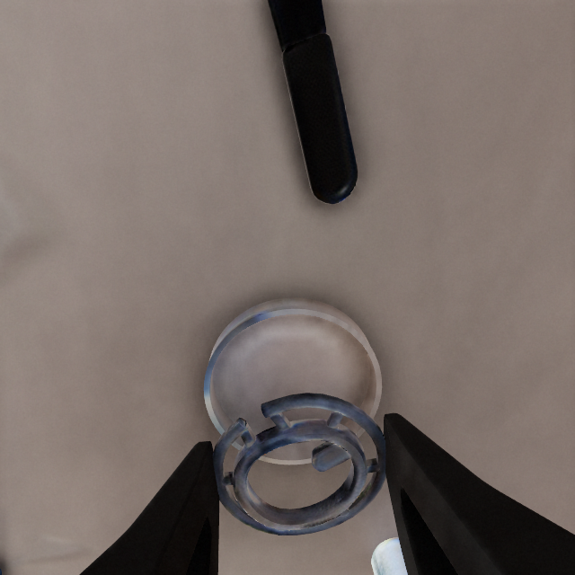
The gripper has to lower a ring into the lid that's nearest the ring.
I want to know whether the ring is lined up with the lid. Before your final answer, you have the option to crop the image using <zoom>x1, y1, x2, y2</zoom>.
<zoom>150, 235, 490, 575</zoom>
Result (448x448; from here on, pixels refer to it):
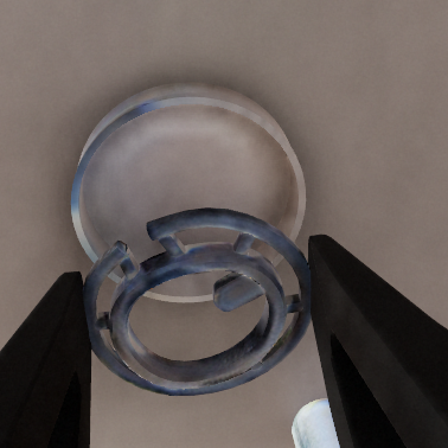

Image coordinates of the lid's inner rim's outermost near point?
[180, 104]

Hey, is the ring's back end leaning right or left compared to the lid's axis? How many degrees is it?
0°

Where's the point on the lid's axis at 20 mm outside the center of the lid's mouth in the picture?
[194, 266]

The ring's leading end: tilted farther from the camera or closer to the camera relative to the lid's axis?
Closer

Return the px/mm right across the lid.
4.9

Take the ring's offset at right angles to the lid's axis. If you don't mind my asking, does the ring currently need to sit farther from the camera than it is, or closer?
closer

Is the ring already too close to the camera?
No

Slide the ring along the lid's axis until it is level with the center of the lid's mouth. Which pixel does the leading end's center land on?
[186, 214]

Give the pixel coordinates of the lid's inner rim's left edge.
[78, 215]

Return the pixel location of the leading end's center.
[193, 302]

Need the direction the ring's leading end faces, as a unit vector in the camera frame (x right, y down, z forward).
[-0.05, -0.44, 0.90]

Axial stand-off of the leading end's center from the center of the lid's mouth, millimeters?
27.0 mm

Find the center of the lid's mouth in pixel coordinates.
[189, 205]
